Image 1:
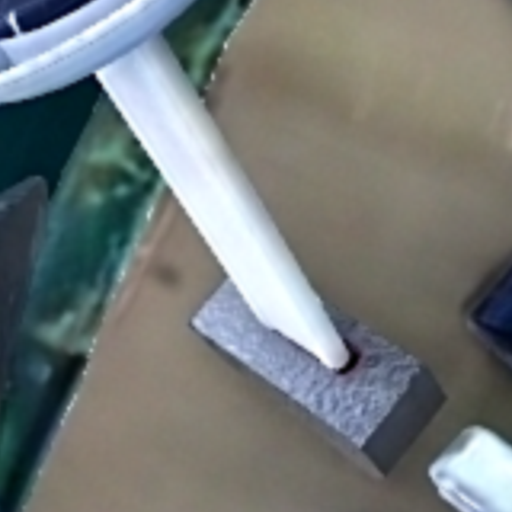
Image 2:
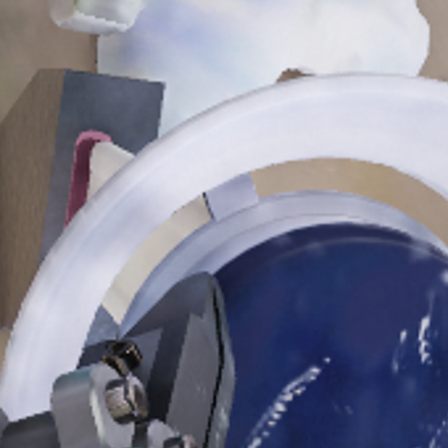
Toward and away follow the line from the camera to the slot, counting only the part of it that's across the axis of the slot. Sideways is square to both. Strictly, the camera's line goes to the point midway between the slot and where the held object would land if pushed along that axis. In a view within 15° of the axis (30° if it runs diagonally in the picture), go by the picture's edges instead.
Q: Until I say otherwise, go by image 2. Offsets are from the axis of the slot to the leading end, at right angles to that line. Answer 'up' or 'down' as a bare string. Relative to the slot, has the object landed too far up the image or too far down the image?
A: up
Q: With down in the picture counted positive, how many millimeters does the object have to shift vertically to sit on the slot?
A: 1.8 mm
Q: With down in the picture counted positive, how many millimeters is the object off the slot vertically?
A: -1.8 mm
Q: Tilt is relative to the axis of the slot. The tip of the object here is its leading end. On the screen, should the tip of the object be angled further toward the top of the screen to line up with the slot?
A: No
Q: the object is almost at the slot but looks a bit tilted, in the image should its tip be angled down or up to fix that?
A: its tip should be angled down.
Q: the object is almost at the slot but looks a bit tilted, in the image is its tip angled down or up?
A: its tip is angled up.
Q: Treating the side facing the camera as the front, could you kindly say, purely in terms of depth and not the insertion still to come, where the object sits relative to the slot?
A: Behind it
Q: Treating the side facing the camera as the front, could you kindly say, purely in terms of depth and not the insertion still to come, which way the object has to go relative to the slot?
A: Toward the front
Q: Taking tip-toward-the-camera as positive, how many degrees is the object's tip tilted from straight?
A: -5 degrees
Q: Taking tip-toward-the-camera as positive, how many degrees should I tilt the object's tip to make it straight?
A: 5 degrees
